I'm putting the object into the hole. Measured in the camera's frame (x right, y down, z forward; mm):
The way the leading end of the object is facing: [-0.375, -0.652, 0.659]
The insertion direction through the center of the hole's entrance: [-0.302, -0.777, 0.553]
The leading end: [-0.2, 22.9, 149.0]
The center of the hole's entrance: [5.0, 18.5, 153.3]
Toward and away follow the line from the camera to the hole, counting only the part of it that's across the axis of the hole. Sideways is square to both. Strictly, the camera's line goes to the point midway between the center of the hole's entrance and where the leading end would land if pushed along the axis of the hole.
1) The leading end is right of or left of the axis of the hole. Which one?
left

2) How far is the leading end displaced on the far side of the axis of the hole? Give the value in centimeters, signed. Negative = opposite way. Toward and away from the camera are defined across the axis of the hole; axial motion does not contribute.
-0.21

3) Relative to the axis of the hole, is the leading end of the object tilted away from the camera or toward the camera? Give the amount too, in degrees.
8.2 degrees away

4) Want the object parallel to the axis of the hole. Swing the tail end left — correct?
yes
